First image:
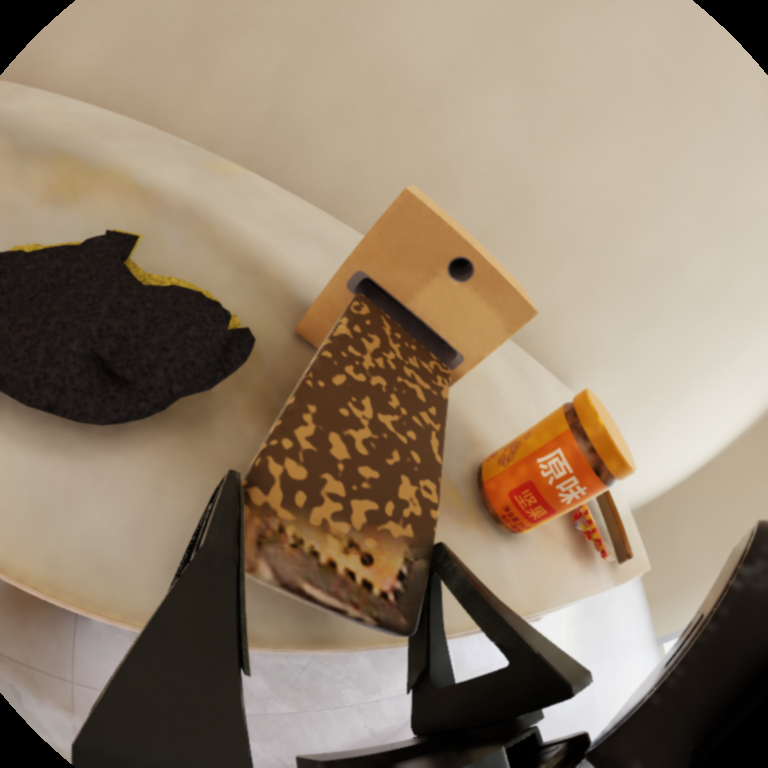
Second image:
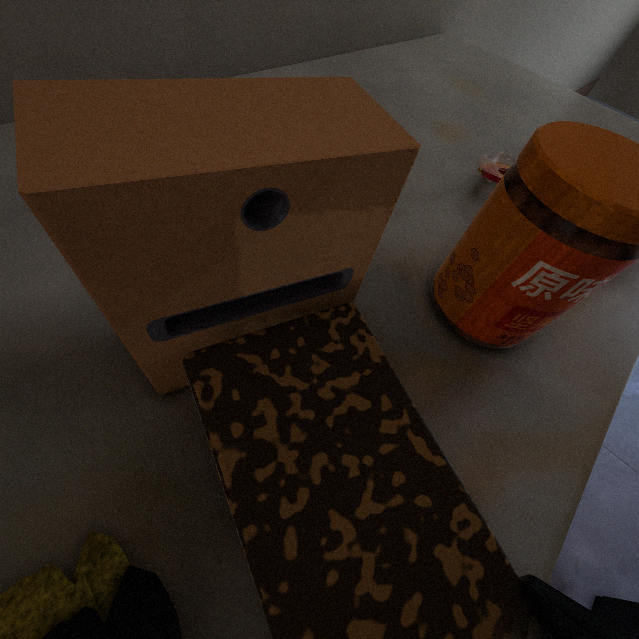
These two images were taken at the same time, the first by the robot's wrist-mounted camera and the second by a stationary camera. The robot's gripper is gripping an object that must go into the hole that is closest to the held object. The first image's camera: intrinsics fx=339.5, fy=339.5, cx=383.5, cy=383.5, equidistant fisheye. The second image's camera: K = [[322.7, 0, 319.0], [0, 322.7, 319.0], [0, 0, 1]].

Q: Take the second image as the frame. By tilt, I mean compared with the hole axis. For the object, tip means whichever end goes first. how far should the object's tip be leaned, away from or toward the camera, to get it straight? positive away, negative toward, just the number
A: +5°

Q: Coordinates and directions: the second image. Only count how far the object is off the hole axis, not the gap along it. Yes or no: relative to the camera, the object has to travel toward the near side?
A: Yes

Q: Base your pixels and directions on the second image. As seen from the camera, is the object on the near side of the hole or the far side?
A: far

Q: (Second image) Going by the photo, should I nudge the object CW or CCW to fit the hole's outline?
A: Nudge it 2° CCW.

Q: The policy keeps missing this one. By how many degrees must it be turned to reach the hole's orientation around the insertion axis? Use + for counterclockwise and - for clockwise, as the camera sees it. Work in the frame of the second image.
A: 2°
